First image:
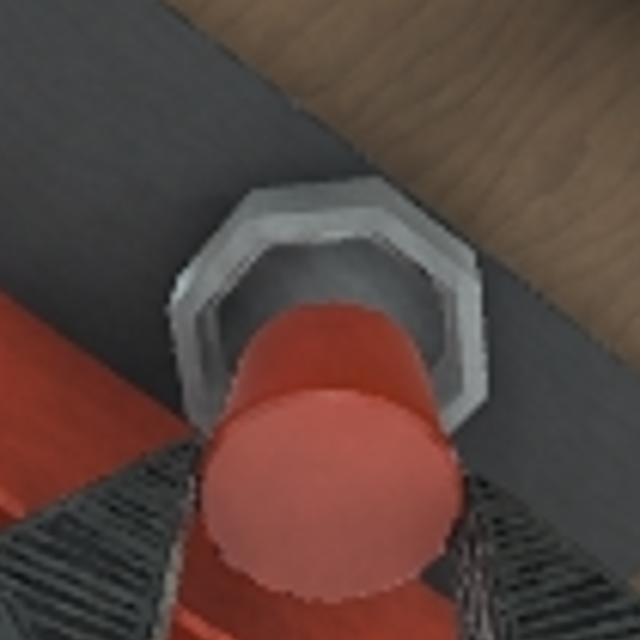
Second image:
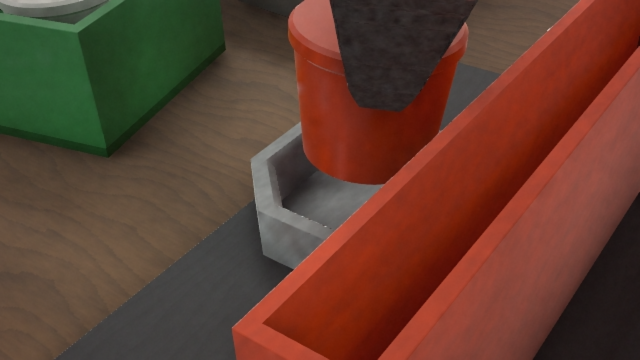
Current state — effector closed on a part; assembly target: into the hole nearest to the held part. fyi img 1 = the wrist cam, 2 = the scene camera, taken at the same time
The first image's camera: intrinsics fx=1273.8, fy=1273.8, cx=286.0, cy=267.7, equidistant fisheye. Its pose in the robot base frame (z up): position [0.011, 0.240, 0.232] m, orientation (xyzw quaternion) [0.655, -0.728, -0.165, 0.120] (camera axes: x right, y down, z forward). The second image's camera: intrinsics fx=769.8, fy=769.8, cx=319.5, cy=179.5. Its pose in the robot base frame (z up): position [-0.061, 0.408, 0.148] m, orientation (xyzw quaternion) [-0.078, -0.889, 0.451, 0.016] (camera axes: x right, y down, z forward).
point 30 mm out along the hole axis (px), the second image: [359, 63]
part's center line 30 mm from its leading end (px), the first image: [329, 489]
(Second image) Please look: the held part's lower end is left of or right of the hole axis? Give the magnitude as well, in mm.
right, 2 mm
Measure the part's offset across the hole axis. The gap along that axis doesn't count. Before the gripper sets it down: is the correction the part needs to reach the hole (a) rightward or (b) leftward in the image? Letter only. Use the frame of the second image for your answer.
b
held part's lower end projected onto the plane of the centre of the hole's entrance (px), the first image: [332, 364]
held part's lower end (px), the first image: [331, 382]
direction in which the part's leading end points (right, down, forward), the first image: [0.04, -0.47, 0.88]
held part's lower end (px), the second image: [367, 147]
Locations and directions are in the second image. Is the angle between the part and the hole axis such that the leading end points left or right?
left
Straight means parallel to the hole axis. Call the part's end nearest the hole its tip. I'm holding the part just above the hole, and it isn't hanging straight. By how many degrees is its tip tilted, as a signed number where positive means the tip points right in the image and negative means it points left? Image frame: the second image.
-4°
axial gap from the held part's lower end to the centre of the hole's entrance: 6 mm
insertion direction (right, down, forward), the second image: [0.04, 0.80, 0.59]
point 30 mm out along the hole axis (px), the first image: [328, 445]
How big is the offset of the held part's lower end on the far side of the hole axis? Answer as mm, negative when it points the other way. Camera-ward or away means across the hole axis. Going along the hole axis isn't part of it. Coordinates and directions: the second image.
0
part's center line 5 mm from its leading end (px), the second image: [369, 130]
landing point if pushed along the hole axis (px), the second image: [367, 168]
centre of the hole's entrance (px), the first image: [331, 355]
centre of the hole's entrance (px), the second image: [360, 169]
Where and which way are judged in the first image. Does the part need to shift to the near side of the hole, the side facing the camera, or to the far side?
near
